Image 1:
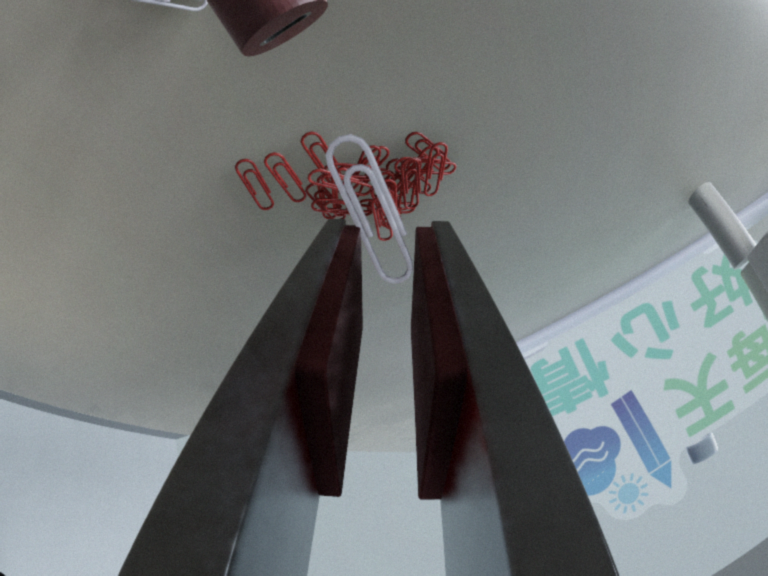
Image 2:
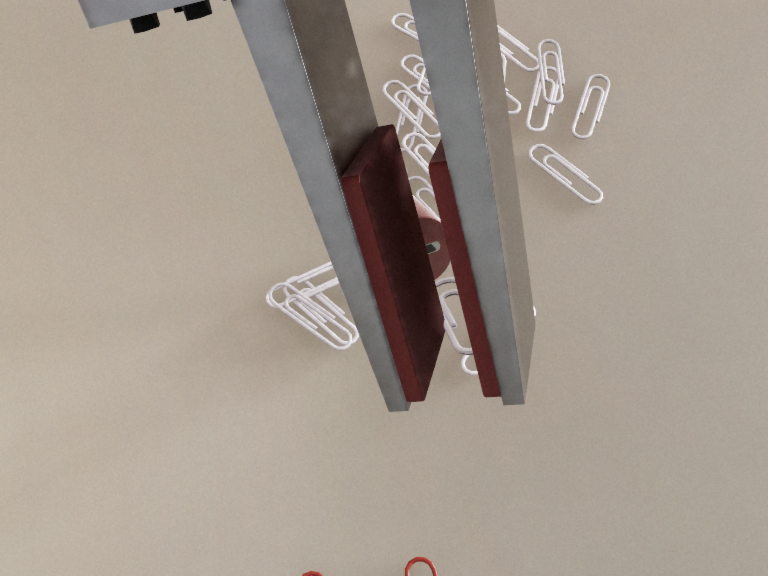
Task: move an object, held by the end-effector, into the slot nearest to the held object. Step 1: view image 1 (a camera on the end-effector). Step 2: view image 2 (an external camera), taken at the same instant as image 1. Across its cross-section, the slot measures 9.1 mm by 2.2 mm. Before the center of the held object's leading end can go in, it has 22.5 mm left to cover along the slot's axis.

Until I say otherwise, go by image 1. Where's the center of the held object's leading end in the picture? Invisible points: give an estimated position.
[339, 136]
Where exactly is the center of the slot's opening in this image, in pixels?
[285, 28]
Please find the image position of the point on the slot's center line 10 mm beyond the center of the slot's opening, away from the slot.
[313, 71]
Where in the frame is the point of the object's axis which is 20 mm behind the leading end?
[384, 235]
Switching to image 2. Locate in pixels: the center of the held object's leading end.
[442, 280]
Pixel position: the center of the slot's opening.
[418, 252]
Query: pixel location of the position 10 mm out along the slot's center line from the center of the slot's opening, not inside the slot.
[433, 268]
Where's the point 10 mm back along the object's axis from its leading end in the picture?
[453, 301]
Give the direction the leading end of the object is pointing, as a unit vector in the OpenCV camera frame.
[-0.16, -0.43, 0.89]
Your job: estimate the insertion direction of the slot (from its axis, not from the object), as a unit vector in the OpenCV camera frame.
[-0.29, -0.40, 0.87]
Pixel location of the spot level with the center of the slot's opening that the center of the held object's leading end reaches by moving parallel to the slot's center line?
[408, 242]
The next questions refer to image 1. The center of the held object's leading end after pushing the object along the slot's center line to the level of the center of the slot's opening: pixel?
[271, 31]
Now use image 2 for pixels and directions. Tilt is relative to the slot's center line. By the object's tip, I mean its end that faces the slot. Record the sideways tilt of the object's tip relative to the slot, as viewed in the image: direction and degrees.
Right, 7°
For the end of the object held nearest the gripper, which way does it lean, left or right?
left
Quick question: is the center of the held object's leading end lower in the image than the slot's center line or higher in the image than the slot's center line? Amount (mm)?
2.8 mm higher
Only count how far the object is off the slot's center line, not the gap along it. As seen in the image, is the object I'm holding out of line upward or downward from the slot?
upward
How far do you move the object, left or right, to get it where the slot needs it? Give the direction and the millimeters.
2.6 mm right
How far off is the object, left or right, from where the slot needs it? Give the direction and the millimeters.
2.6 mm left
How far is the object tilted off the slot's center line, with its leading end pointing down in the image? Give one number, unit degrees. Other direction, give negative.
-1
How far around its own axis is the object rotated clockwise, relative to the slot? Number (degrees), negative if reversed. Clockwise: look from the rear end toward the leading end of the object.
0
